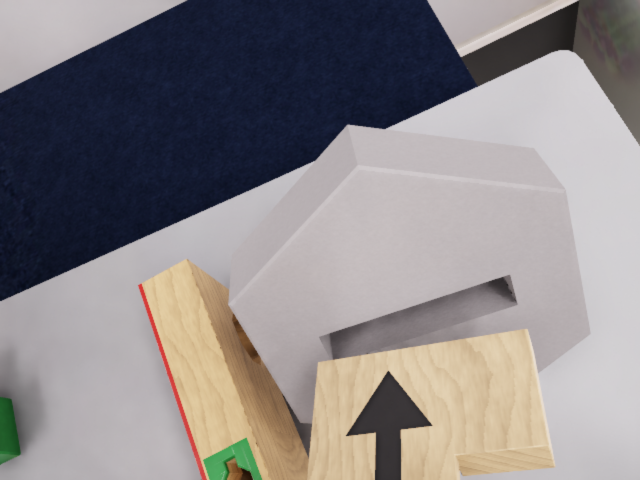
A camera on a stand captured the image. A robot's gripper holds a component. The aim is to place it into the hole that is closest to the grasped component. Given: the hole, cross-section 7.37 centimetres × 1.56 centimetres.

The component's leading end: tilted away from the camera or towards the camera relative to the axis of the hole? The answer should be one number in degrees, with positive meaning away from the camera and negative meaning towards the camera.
-8

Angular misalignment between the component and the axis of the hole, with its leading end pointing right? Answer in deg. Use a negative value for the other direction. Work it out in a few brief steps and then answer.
Leading end at (422, 357)
30 mm back along its center line: (425, 438)
If it were straight, that would be at (442, 427)
The difference has a component of 19.0 px left
At about 3.27 px/mm, that's 19.0 / 3.27 = 5.8 mm
Its back end leans asin(5.8 / 30) = 11° that way, so its leading end points right
Answer: 11

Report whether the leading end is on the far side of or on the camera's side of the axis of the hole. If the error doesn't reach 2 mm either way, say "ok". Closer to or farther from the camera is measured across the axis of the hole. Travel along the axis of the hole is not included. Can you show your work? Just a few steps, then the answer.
Leading end at (422, 357), hole at (417, 320)
Gap along the axis ≈ 22.6 mm
Pushed straight in, it lands at (410, 313)
Its miss has a component of 9.0 px towards the camera
Scale that way ≈ 1.98 px/mm
Offset = 9.0 / 1.98 = 4.5 mm
Answer: camera's side

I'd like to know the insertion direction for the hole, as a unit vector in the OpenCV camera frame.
[-0.07, -0.56, 0.82]

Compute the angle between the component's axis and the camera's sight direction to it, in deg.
55°

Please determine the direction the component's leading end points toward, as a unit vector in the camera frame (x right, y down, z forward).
[0.08, -0.71, 0.70]

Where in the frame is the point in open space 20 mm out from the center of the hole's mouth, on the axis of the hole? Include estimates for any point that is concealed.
(429, 359)
